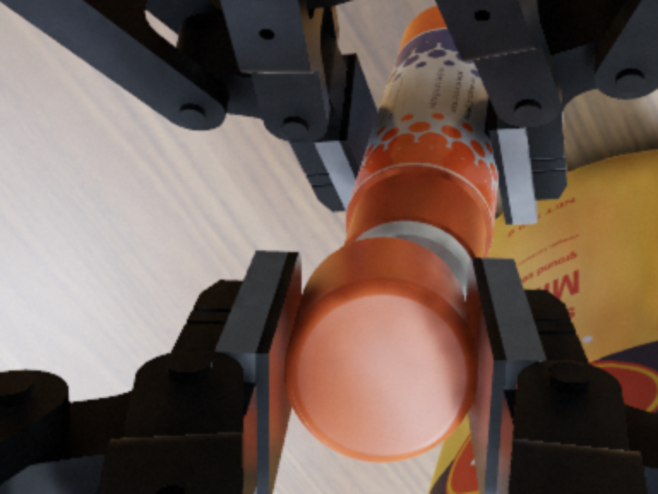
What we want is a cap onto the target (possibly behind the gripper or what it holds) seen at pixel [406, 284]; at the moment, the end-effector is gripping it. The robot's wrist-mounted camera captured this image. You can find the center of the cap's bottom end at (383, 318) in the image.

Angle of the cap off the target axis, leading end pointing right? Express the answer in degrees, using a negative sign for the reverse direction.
-4
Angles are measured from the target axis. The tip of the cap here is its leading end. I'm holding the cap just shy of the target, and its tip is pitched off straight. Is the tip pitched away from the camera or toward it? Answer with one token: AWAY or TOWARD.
AWAY
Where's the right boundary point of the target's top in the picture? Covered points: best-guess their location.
(472, 299)
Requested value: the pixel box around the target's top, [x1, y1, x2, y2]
[341, 229, 473, 336]
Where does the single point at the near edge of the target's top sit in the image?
(419, 231)
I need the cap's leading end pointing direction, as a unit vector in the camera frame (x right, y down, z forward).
[-0.03, -0.19, 0.98]
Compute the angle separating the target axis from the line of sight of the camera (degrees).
38
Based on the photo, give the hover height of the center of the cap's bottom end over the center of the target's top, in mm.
9
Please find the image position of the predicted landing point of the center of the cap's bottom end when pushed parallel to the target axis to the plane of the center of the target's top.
(391, 283)
